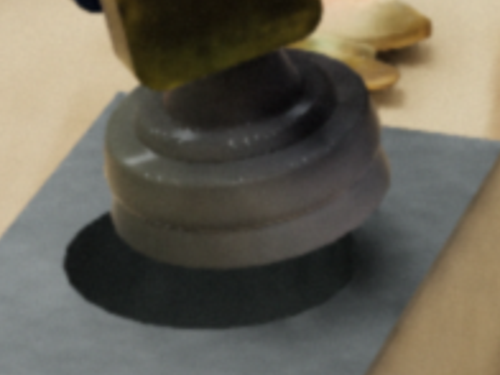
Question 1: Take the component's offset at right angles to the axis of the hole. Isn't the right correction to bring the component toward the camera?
Yes
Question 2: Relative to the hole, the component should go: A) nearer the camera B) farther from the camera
A
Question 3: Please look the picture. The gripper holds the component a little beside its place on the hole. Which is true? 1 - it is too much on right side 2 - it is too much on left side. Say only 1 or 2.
1
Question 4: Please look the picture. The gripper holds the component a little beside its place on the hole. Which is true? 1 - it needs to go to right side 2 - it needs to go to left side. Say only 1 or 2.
2
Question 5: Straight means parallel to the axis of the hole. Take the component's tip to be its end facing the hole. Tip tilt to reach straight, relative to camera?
4° toward the camera.
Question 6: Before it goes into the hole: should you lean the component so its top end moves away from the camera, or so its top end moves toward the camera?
away
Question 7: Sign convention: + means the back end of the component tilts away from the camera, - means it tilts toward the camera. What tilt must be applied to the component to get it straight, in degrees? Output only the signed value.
+4
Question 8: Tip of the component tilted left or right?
Right
